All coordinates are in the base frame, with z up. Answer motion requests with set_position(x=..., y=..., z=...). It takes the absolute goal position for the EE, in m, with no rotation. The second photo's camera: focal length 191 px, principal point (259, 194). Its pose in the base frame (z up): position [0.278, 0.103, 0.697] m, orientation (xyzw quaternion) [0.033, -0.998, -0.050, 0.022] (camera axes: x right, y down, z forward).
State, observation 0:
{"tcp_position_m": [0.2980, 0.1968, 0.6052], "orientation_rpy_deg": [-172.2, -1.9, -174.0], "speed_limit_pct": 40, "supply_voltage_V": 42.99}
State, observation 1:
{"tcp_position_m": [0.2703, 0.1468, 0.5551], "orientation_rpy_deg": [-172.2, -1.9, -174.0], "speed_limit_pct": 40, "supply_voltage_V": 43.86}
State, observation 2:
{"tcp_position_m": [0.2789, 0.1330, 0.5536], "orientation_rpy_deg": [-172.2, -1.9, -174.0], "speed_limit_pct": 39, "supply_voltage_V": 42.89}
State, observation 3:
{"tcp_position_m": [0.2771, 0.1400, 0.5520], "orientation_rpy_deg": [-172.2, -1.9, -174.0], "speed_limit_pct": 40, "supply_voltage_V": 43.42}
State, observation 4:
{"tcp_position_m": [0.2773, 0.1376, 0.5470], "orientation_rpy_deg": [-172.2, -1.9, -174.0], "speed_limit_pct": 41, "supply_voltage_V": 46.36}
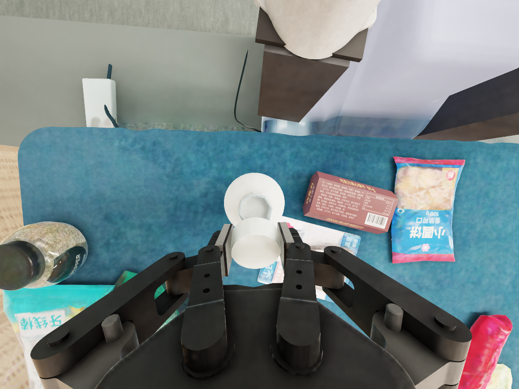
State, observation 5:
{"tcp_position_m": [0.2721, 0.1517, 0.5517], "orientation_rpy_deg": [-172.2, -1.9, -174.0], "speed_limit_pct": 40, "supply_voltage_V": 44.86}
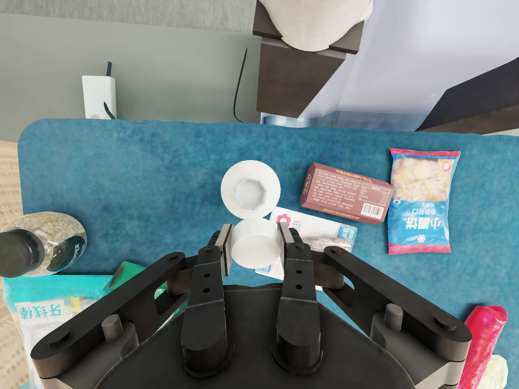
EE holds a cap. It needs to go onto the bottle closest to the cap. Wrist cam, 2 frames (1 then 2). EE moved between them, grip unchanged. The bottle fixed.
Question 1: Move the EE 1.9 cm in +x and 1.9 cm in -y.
set_position(x=0.2911, y=0.1327, z=0.5517)
